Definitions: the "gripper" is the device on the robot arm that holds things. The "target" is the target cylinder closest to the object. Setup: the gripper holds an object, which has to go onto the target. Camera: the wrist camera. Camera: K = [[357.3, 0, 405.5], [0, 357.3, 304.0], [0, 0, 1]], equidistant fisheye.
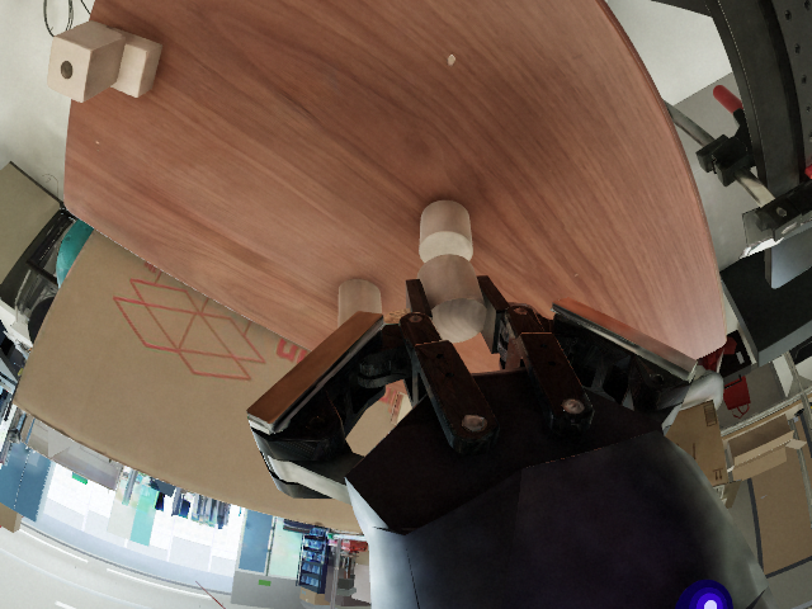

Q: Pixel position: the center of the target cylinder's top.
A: (446, 252)

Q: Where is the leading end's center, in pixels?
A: (445, 277)

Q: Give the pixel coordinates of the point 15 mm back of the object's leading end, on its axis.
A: (451, 298)

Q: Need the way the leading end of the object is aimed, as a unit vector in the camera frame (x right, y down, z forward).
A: [-0.09, -0.70, 0.71]

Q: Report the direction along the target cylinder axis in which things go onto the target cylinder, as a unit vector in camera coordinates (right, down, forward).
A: [0.06, -0.77, 0.63]

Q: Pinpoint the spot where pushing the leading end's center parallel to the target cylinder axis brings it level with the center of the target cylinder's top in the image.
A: (445, 250)

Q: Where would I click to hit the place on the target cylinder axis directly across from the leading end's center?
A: (446, 279)

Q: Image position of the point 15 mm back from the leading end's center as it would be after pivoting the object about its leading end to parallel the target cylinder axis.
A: (446, 300)

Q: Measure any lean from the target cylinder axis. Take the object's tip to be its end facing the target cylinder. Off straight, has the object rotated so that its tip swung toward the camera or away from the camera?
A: Away from the camera

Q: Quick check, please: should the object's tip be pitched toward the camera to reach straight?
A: Yes

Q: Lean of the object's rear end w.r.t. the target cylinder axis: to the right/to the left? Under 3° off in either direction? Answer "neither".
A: Right

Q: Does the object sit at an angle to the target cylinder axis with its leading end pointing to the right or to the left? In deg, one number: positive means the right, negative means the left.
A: -9

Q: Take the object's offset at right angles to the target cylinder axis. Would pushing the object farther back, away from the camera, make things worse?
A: No

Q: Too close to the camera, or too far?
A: Too close.

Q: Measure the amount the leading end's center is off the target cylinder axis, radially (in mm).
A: 2.0
